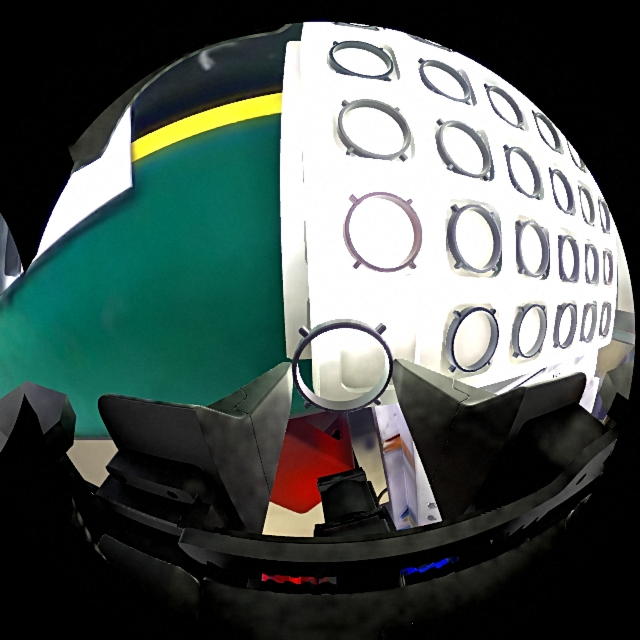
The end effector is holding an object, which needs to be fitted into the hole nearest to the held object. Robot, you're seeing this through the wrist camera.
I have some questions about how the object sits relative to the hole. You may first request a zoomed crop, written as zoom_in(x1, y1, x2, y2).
zoom_in(210, 210, 490, 490)
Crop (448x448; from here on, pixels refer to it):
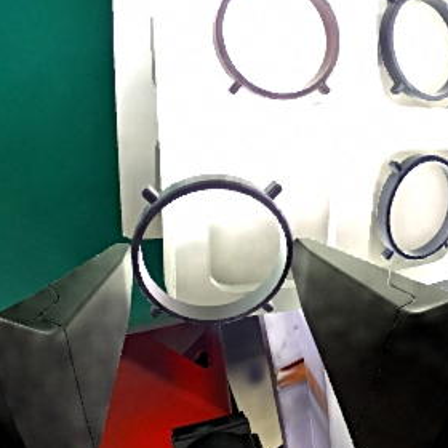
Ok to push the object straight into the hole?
Not yet. Tilt the object's back end 6 deg right and 7 deg up in the image, pivoting on its leading end. Shift the object 28 mm right. Then push it straight in.
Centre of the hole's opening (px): (275, 223)
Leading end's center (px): (211, 248)
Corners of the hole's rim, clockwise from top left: (206, 152), (341, 150), (330, 282), (205, 295)
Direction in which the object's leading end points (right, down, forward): [0.00, -0.28, 0.96]
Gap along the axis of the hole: 22 mm
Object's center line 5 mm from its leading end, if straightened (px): (214, 254)
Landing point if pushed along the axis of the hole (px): (199, 226)
